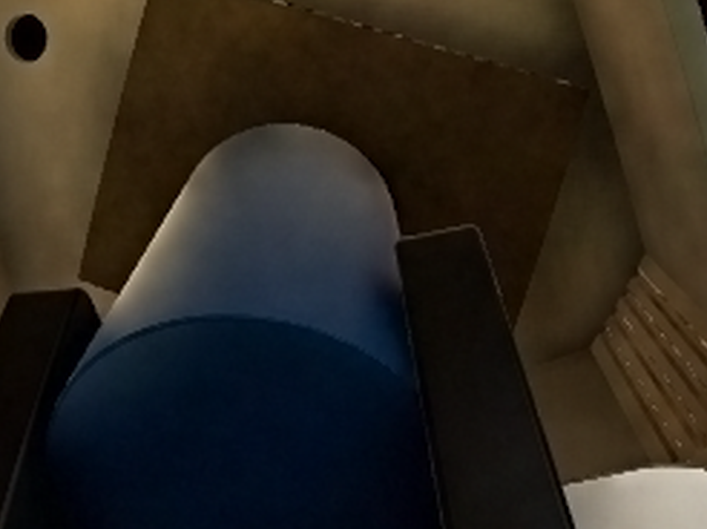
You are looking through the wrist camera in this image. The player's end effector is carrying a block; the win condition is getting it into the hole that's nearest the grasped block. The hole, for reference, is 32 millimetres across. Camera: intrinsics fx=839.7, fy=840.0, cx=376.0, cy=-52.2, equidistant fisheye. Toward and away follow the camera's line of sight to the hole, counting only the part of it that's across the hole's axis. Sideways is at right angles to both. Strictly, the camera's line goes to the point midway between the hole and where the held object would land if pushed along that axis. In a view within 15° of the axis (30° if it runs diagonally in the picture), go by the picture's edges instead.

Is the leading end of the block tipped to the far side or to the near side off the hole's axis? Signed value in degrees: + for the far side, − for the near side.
-2
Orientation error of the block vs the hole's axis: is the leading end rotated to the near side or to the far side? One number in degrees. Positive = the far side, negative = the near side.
-2
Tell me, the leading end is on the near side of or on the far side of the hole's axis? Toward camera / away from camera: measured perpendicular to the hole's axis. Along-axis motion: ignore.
Near side
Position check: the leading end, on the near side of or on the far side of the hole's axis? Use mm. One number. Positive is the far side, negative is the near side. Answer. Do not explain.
-6.0
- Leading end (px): (286, 228)
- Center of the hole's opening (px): (303, 226)
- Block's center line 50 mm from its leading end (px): (256, 427)
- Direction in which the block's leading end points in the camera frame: [-0.05, -0.01, 1.00]
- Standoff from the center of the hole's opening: 25.0 mm
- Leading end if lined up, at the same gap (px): (280, 270)
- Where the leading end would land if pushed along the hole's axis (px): (309, 190)
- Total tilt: 7 degrees
